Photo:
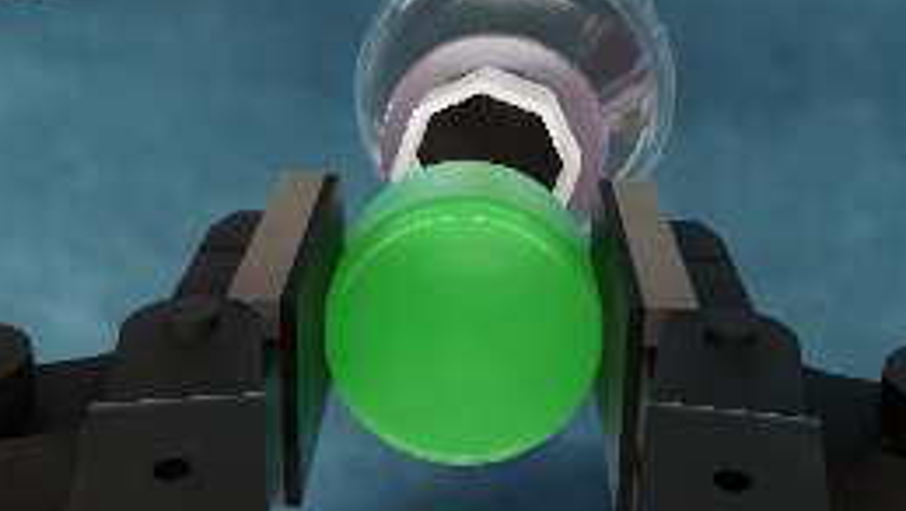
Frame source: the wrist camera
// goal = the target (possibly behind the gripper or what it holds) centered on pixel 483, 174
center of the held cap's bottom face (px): (467, 283)
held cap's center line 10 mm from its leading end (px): (465, 310)
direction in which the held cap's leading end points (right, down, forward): [0.01, -0.18, 0.98]
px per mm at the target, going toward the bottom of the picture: 7.3
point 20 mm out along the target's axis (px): (471, 208)
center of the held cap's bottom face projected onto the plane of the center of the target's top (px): (477, 247)
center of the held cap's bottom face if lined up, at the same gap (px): (473, 203)
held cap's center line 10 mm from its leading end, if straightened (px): (459, 308)

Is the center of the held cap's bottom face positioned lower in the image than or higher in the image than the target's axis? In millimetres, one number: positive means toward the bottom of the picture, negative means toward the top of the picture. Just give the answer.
10.0

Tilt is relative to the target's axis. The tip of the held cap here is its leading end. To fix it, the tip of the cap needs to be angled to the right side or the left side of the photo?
It needs to be angled to the right side.

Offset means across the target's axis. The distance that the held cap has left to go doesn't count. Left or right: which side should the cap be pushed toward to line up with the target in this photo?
right

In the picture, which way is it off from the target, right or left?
left
